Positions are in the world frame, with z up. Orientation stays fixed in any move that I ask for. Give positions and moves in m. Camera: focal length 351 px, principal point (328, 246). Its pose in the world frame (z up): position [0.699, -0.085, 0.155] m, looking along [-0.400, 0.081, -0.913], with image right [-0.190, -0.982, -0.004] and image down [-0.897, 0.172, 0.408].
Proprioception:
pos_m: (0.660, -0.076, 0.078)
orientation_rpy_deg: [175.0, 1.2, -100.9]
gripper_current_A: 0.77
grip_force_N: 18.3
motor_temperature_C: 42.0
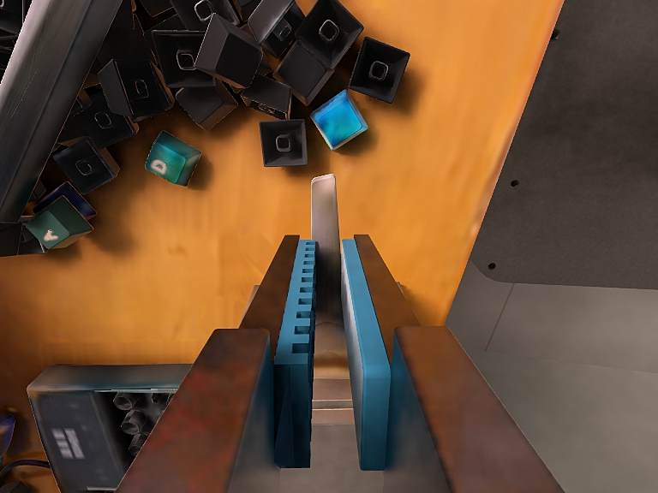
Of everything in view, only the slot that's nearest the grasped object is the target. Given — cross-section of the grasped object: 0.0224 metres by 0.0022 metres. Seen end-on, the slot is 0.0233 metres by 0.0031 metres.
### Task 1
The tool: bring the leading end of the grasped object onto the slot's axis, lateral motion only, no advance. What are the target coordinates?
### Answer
(0.660, -0.076, 0.076)
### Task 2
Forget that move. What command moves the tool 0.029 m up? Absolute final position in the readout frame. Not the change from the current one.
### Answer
(0.660, -0.076, 0.107)
